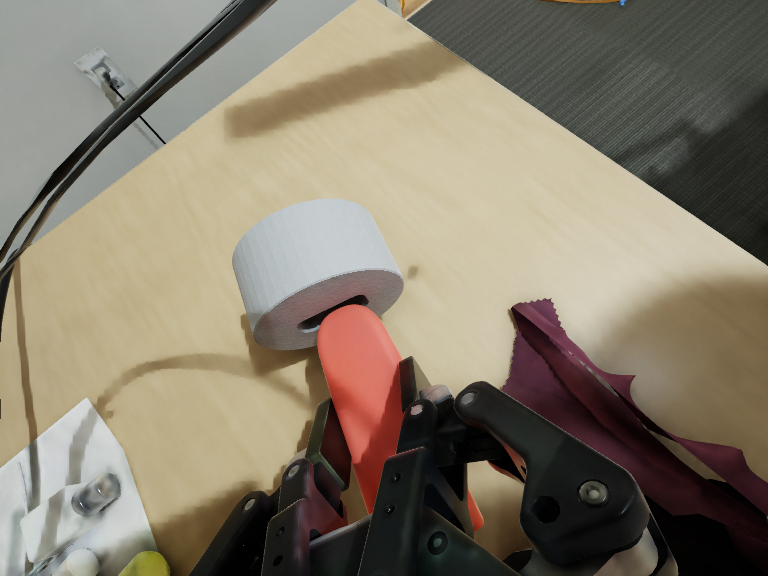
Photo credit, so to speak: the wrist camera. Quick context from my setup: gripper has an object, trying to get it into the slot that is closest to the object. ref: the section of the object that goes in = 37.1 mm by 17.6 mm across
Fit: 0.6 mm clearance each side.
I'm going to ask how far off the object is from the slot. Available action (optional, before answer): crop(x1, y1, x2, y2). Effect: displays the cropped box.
crop(180, 190, 450, 460)
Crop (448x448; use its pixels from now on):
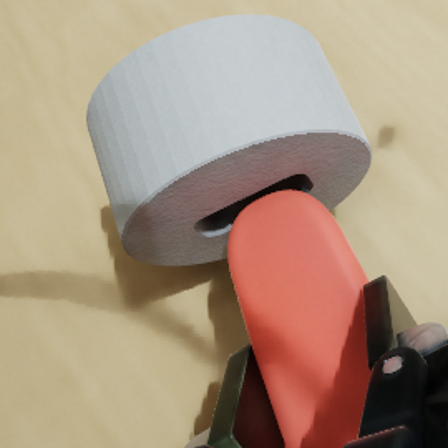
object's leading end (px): [267, 202]
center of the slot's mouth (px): [254, 206]
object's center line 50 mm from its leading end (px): [330, 354]
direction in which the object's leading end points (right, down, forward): [-0.40, -0.84, 0.38]

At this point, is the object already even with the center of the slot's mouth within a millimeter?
yes
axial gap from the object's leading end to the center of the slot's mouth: 0.5 mm
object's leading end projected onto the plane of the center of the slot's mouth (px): [266, 201]

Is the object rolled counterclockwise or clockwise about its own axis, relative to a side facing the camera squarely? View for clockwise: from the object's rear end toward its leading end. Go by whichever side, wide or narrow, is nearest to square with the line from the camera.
counterclockwise

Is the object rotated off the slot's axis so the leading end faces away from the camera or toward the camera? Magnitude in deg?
0°

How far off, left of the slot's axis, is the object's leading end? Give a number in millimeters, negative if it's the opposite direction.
-4.0

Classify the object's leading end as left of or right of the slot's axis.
right

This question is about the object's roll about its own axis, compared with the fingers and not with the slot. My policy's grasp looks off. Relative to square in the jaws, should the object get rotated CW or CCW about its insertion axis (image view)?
CCW

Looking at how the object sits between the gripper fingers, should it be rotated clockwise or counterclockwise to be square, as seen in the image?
Counterclockwise
